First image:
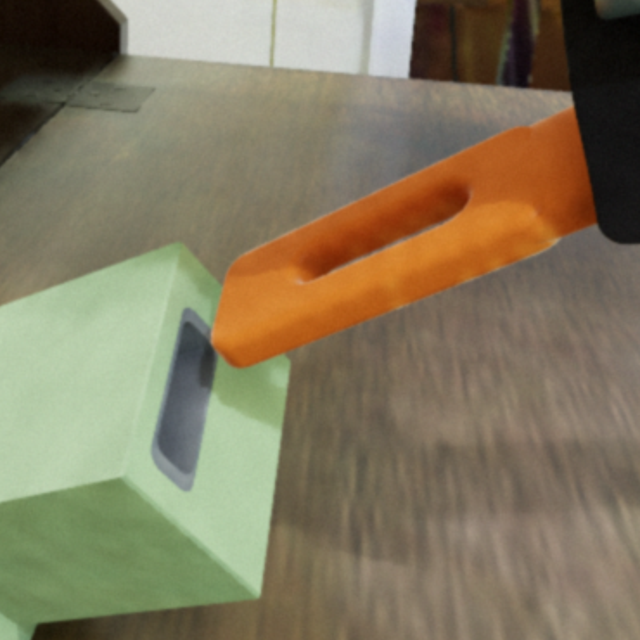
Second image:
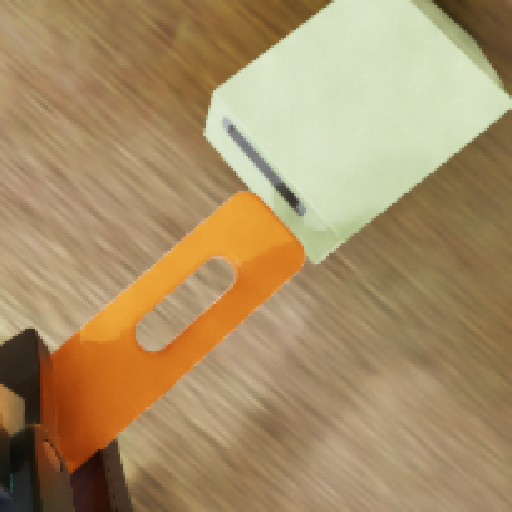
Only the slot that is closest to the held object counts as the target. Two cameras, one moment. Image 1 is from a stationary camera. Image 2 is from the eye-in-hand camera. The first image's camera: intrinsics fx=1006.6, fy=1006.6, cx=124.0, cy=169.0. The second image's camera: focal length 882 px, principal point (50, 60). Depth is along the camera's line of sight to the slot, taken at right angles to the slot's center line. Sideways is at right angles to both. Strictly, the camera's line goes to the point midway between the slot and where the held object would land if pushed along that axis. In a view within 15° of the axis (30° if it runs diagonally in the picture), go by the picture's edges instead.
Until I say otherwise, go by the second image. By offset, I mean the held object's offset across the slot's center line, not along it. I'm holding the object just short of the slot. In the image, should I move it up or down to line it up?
up
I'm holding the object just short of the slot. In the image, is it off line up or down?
down
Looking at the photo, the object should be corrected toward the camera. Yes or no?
No
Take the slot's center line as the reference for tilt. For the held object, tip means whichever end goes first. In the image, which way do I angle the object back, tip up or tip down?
Tip down
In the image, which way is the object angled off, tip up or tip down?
Tip up
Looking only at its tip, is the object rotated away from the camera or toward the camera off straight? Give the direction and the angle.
Away from the camera, 5°
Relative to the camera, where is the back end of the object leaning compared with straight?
Toward the camera
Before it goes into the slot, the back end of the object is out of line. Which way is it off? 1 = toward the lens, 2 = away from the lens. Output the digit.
1
